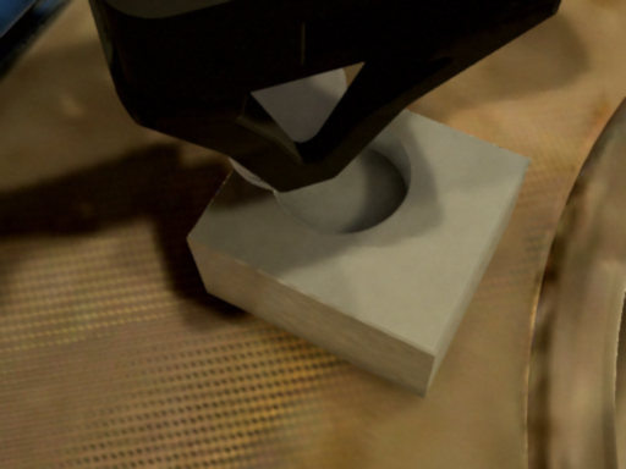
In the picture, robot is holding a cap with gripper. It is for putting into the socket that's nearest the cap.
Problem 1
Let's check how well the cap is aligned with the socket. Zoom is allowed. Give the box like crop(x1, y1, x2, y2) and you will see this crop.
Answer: crop(110, 0, 480, 370)
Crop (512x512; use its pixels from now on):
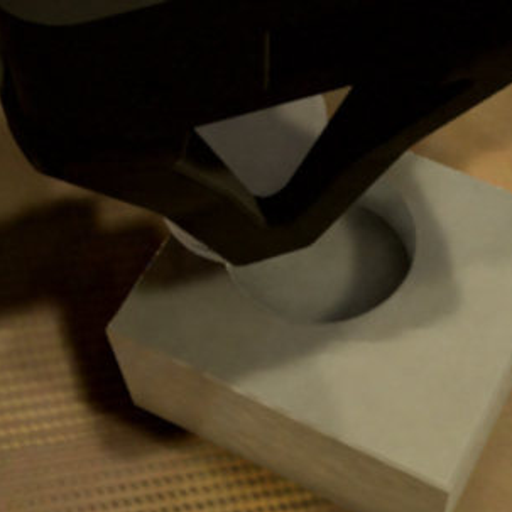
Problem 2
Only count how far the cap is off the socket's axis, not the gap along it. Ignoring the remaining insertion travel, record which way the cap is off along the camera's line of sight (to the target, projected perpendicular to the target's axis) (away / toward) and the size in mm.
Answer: Away, 5.1 mm
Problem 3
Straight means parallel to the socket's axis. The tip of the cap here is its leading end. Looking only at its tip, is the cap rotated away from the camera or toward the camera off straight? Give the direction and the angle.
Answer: Away from the camera, 4°
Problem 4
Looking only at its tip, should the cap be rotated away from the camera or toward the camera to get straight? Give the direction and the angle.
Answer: Toward the camera, 4°
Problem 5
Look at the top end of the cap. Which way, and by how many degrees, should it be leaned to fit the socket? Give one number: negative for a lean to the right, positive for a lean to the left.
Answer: -3°
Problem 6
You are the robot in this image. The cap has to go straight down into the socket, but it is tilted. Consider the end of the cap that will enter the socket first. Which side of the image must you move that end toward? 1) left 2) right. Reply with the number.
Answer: 1
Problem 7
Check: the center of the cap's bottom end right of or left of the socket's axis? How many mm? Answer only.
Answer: 12.5 mm left
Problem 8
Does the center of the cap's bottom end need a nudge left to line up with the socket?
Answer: No
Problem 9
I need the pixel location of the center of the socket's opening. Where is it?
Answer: (318, 237)
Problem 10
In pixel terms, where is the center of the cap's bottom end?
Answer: (244, 186)
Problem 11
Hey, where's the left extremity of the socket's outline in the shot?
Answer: (221, 245)
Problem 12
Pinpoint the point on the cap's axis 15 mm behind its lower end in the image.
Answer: (233, 139)
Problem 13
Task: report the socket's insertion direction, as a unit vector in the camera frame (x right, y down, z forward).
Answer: [0.04, 0.47, 0.88]
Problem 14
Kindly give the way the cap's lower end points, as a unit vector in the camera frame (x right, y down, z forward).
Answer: [0.09, 0.40, 0.91]
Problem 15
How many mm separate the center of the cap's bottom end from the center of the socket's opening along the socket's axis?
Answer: 10.6 mm
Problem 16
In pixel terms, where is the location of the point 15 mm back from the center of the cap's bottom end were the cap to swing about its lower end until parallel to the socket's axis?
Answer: (238, 134)
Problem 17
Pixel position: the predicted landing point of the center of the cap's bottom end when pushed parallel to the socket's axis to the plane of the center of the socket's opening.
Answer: (248, 219)
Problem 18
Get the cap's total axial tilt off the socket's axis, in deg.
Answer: 5
